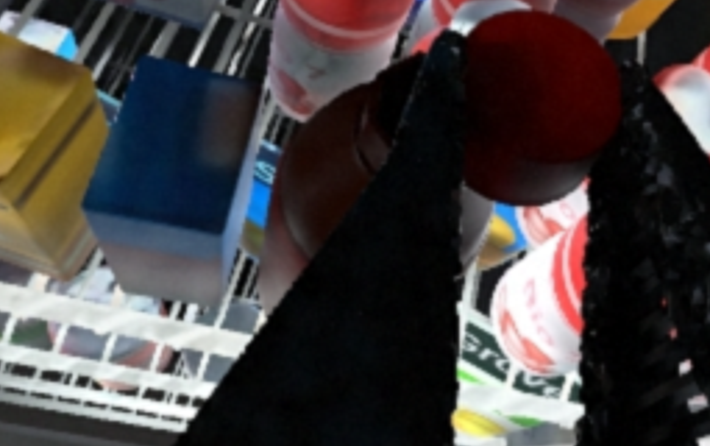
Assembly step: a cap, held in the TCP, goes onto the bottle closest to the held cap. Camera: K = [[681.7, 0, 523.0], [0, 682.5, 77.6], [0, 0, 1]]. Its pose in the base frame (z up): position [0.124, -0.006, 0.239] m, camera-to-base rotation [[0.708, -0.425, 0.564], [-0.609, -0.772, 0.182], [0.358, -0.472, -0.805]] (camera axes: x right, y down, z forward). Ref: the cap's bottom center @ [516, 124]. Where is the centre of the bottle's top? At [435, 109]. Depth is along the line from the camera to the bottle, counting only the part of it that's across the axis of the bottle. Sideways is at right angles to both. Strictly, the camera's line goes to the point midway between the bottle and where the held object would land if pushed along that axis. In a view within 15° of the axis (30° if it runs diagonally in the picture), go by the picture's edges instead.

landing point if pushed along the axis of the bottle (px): [508, 135]
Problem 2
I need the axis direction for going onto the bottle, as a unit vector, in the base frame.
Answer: [0.00, 0.00, -1.00]
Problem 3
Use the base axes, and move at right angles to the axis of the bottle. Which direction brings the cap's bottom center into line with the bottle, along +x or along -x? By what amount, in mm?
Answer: -x, 8.7 mm
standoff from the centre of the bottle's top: 4.5 mm
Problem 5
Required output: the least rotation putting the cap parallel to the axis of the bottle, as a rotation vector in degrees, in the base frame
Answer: [4, 2, 0]
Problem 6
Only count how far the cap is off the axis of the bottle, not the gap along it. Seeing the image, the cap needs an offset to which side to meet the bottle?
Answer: The left
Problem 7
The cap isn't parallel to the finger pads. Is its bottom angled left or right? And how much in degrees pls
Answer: 0°
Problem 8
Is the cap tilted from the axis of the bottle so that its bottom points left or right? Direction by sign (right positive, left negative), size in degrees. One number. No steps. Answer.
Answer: 5
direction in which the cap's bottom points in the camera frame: [-0.28, 0.51, 0.81]
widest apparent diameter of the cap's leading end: 174 px
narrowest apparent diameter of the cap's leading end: 147 px
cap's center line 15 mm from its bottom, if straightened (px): [549, 85]
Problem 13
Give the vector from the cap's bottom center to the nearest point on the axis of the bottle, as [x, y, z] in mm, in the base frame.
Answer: [-8.7, 11.1, 0.0]
